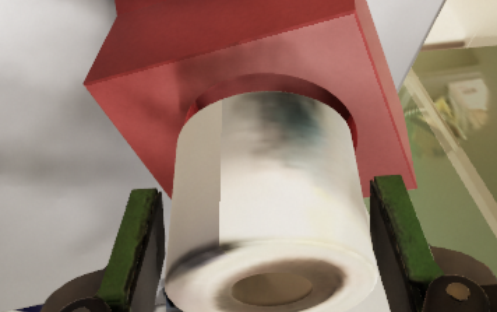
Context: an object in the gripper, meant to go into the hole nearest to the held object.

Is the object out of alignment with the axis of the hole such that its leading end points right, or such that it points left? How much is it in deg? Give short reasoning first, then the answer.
Leading end at x=264, y=146
30 mm back along its center line: x=268, y=231
If it were straight, that would be at x=257, y=225
The difference has a component of 12.0 px right
At about 3.44 px/mm, that's 12.0 / 3.44 = 3.5 mm
Its tail end leans asin(3.5 / 30) = 7° that way, so its leading end points left
Answer: Left, 7°
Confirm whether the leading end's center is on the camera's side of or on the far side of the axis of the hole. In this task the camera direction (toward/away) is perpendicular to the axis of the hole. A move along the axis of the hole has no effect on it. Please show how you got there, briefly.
Leading end at x=264, y=146, hole at x=270, y=138
Gap along the axis ≈ 8.7 mm
Pushed straight in, it lands at x=266, y=127
Its miss has a component of 11.5 px towards the camera
Scale that way ≈ 1.99 px/mm
Offset = 11.5 / 1.99 = 5.8 mm
Answer: Camera's side
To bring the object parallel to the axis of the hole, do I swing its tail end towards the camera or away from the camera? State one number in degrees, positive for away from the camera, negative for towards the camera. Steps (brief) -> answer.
Leading end at x=264, y=146
30 mm back along its center line: x=268, y=231
If it were straight, that would be at x=257, y=225
The difference has a component of 6.4 px away from the camera
At about 2.02 px/mm, that's 6.4 / 2.02 = 3.2 mm
Its tail end leans asin(3.2 / 30) = 6° that way, so its leading end points towards the camera
Answer: -6
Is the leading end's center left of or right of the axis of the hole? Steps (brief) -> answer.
Leading end at x=264, y=146, hole at x=270, y=138
Gap along the axis ≈ 8.7 mm
Pushed straight in, it lands at x=266, y=127
Its miss has a component of 4.8 px left
Scale that way ≈ 2.87 px/mm
Offset = 4.8 / 2.87 = 1.7 mm
Answer: Left
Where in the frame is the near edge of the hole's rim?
x=276, y=73
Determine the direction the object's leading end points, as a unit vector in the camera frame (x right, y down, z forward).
[-0.04, -0.69, 0.73]
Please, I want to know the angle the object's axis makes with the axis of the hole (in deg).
9°
